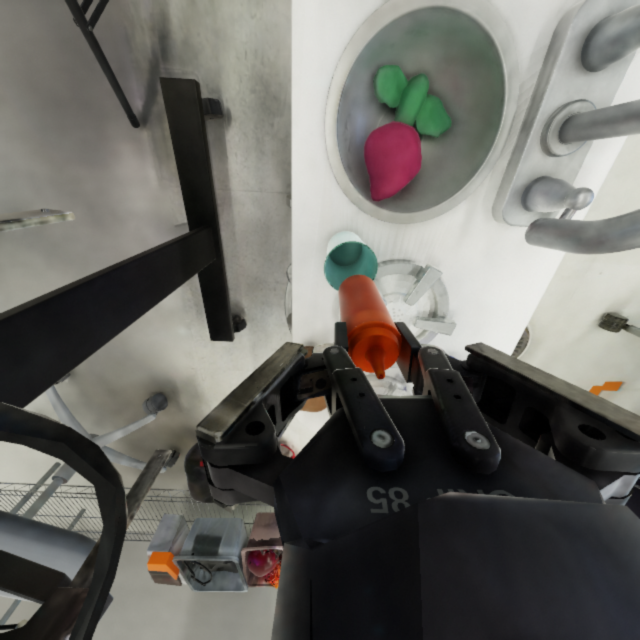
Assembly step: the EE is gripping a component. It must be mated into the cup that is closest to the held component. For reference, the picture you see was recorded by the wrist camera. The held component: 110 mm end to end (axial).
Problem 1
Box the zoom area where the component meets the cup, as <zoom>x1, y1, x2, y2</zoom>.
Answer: <zoom>280, 170, 500, 390</zoom>
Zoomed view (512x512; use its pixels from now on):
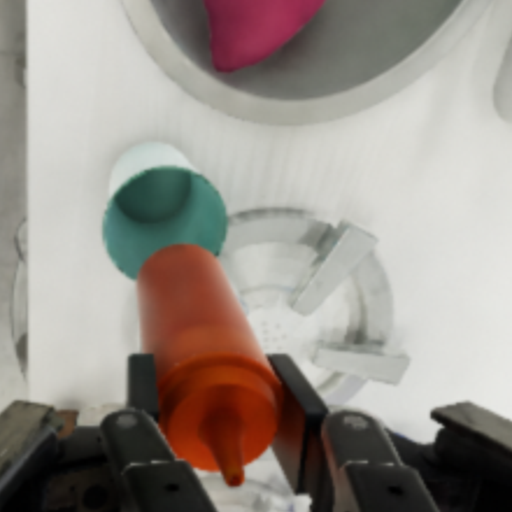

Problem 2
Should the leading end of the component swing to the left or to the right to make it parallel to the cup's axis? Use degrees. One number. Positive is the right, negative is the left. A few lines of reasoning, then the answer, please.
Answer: Leading end at (179, 284)
50 mm back along its center line: (198, 349)
If it were straight, that would be at (198, 350)
The difference has a component of 0.2 px to the left
At about 3.32 px/mm, that's 0.2 / 3.32 = 0.1 mm
Its back end leans asin(0.1 / 50) = 0° that way
Final answer: 0

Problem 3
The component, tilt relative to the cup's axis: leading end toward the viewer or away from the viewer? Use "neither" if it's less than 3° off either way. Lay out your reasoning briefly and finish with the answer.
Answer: Leading end at (179, 284)
50 mm back along its center line: (198, 349)
If it were straight, that would be at (198, 350)
The difference has a component of 1.2 px toward the viewer
At about 2.81 px/mm, that's 1.2 / 2.81 = 0.4 mm
Its back end leans asin(0.4 / 50) = 0° that way
Final answer: neither

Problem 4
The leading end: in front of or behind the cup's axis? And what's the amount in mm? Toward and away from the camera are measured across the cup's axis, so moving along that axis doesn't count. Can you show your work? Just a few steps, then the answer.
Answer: Leading end at (179, 284), cup at (164, 230)
Gap along the axis ≈ 8.3 mm
Pushed straight in, it lands at (177, 276)
Its miss has a component of 47.9 px away from the viewer
Scale that way ≈ 2.44 px/mm
Offset = 47.9 / 2.44 = 19.6 mm
Final answer: behind, 19.6 mm
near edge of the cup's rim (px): (147, 172)
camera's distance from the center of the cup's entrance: 22.9 cm
